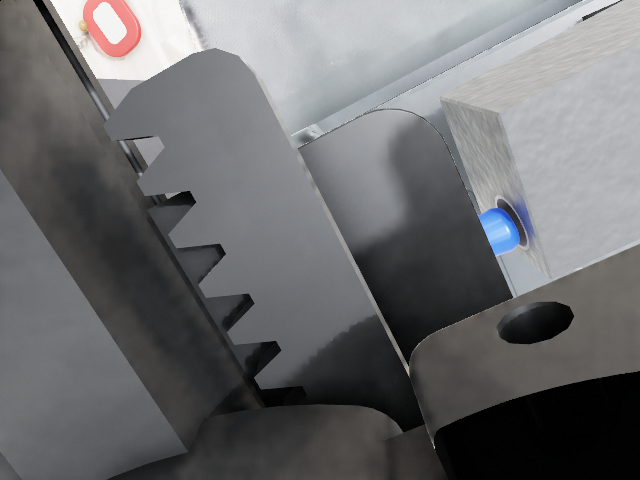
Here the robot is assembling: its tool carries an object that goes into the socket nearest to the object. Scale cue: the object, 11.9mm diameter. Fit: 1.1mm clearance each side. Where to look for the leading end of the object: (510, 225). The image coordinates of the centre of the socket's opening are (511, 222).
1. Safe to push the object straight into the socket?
Not yet. Move the object 3.2 mm away from the camera. Then slide it straight in.
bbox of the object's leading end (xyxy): [498, 205, 522, 245]
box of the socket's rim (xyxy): [497, 198, 526, 246]
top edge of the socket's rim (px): (498, 198)
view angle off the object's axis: 75 deg
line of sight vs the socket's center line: 74 deg
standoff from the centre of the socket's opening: 1.5 mm
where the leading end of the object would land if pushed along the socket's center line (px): (515, 222)
